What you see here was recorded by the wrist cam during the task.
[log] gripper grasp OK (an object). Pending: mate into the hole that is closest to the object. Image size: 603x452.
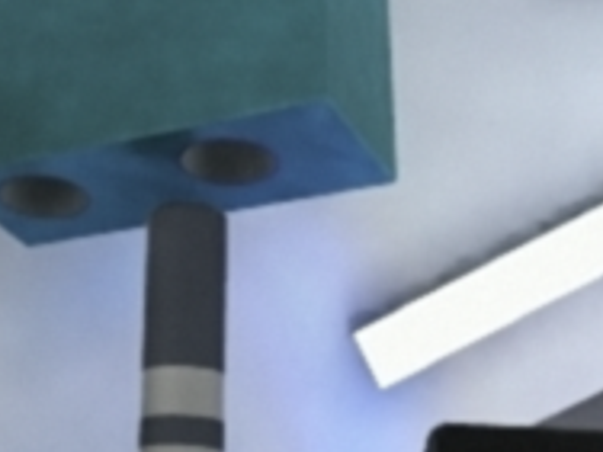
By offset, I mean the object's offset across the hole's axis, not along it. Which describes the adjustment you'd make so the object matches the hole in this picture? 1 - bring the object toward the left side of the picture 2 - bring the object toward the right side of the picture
2
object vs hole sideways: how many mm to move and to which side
4.6 mm, right
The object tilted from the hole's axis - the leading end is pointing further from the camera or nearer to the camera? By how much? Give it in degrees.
nearer, 10°
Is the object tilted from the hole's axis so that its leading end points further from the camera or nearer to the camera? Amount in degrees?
nearer, 10°
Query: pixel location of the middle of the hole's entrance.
(228, 162)
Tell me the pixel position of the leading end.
(187, 211)
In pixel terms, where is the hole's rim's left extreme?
(180, 160)
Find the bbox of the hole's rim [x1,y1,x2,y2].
[181, 139, 276, 184]
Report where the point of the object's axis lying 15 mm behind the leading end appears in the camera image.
(184, 344)
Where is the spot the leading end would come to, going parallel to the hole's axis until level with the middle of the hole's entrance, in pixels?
(189, 159)
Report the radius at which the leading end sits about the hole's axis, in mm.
4.6 mm
